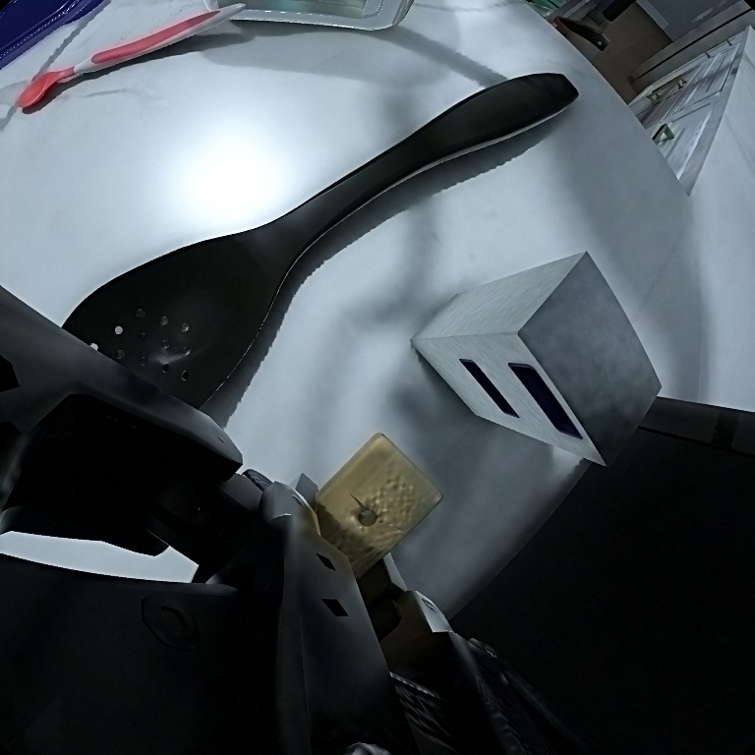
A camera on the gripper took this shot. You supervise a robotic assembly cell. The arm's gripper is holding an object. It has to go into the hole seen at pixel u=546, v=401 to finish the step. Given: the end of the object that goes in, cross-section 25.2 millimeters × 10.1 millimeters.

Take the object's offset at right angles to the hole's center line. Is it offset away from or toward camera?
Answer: Away
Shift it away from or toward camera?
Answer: Toward
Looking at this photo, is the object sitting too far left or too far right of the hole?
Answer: It's sitting too far left.
